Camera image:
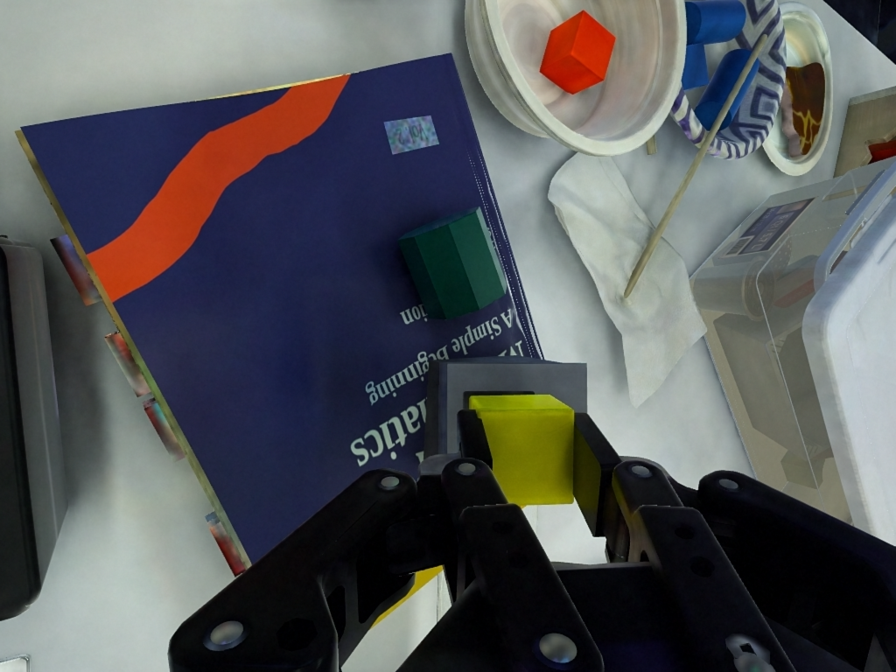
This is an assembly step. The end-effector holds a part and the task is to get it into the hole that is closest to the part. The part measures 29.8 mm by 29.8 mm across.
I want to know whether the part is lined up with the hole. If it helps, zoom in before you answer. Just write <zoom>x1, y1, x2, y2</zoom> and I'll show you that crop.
<zoom>390, 380, 580, 570</zoom>
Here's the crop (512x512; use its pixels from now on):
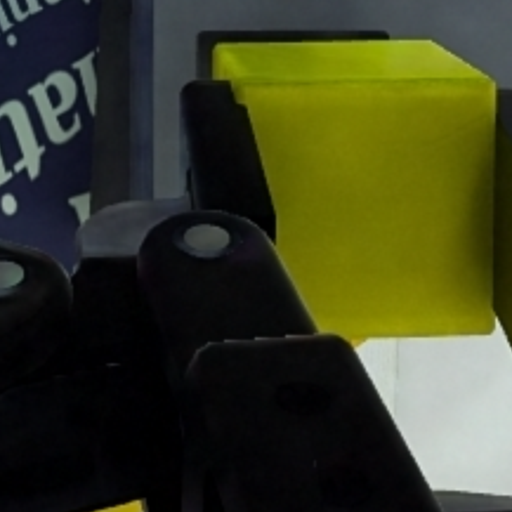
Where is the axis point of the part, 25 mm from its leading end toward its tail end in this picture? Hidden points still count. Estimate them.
(360, 200)
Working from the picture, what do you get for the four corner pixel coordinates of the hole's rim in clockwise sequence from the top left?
(196, 30), (389, 29), (390, 226), (196, 230)
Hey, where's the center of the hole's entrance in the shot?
(293, 128)
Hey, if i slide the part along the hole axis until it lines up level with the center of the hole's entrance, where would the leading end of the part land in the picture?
(275, 122)
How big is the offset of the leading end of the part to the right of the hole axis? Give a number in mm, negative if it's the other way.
-3.0
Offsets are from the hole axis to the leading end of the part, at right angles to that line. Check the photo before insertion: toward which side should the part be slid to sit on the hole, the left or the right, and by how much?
The right, 3.0 mm
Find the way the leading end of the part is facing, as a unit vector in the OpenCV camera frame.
[-0.05, -0.04, 1.00]
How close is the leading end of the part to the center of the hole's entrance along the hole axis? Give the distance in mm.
Can't tell exactly when looking along the axis: about 23 to 46 mm. A look from the side would help.
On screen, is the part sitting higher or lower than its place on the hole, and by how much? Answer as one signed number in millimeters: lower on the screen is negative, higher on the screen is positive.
+1.0 mm
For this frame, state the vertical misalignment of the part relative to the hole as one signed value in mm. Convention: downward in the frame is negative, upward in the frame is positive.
+1.0 mm
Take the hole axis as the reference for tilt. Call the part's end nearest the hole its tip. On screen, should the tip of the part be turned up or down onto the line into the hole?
down
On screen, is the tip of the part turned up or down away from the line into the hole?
up
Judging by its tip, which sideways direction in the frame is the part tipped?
Right
